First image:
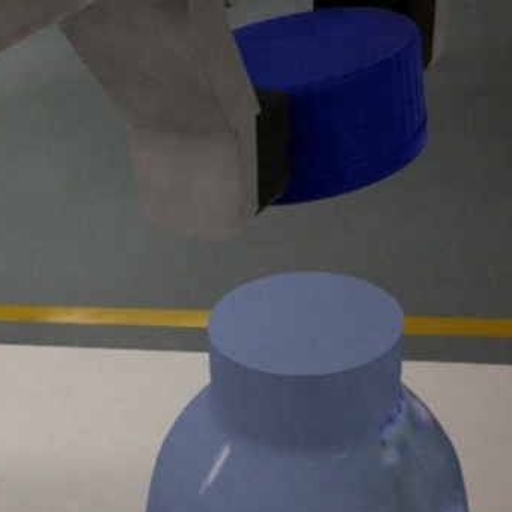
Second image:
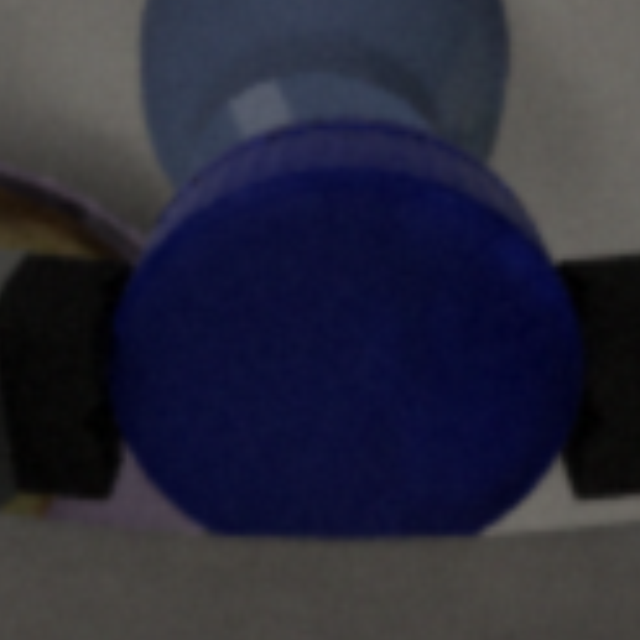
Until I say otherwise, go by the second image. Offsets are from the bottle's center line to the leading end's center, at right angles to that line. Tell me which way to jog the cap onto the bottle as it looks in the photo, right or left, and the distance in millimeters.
Left, 2.3 millimeters

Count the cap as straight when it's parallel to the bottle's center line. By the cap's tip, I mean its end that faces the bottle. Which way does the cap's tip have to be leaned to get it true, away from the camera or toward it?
Toward

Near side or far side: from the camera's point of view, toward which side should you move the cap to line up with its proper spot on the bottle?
Far side
